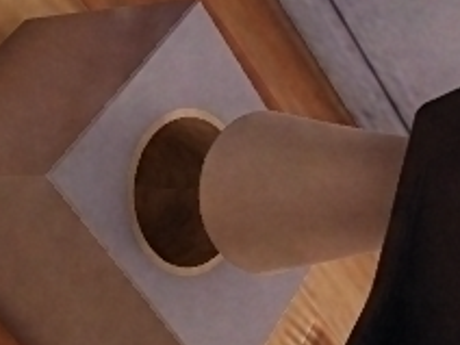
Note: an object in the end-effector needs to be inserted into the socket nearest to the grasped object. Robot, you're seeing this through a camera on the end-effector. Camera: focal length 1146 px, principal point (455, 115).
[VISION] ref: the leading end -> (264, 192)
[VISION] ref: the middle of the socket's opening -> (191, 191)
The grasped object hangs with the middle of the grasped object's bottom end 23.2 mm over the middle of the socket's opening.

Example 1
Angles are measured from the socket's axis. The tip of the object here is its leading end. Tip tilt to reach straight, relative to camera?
10° toward the camera.
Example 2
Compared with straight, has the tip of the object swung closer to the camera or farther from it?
farther
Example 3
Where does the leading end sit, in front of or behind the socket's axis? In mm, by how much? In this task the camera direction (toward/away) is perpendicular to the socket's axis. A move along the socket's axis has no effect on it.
8.4 mm in front
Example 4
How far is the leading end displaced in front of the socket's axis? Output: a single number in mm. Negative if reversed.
+8.4
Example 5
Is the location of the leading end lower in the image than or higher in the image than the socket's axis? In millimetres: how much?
0.1 mm lower
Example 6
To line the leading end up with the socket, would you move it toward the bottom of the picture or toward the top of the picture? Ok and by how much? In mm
0.1 mm up
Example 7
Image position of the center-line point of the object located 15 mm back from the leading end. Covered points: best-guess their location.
(333, 191)
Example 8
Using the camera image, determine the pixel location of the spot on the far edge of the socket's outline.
(242, 191)
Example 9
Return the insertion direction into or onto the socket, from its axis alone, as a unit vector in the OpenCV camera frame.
[-0.85, 0.04, 0.52]
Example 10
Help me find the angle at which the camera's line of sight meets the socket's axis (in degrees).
45
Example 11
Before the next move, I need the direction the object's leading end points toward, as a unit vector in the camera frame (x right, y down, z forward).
[-0.75, 0.05, 0.66]
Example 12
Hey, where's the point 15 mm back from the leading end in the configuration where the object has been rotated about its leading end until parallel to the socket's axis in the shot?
(345, 191)
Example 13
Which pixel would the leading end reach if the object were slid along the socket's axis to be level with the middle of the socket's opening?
(152, 192)
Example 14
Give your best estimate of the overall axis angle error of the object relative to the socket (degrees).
10
